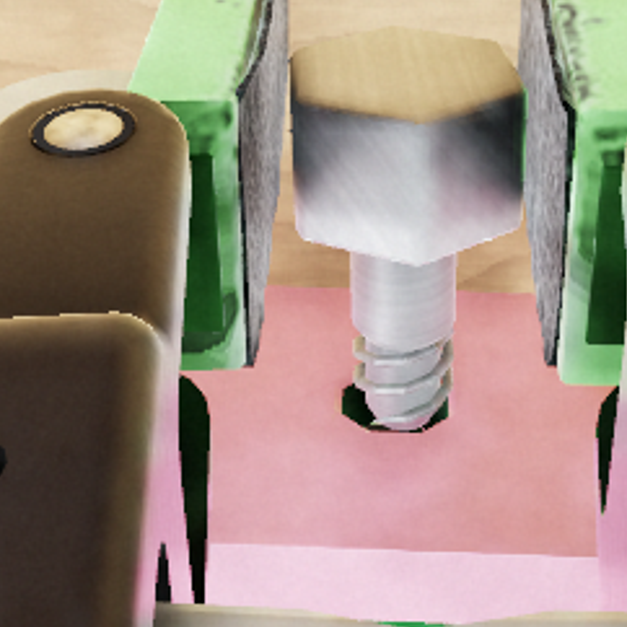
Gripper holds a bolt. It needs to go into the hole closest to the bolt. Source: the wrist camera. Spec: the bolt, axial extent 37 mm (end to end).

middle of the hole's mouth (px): [395, 396]
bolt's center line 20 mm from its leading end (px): [403, 236]
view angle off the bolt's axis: 53 degrees
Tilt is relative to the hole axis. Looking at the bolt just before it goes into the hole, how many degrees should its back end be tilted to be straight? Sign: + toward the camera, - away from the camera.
-3°
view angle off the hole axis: 57 degrees
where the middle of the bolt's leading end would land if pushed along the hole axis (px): [401, 452]
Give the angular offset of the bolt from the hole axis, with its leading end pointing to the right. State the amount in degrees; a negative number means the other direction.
1
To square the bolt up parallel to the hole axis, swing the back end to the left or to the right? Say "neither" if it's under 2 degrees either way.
neither
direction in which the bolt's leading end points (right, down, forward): [0.01, 0.93, 0.36]
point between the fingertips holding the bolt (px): [404, 16]
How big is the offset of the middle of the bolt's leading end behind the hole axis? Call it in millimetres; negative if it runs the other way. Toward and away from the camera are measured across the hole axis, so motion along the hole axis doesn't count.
-9.9
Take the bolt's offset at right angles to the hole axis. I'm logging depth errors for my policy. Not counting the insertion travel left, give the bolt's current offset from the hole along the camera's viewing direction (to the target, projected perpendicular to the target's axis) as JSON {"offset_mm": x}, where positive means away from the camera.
{"offset_mm": -9.9}
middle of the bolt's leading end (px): [403, 415]
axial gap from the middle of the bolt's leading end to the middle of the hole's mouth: 4.3 mm
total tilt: 4 degrees
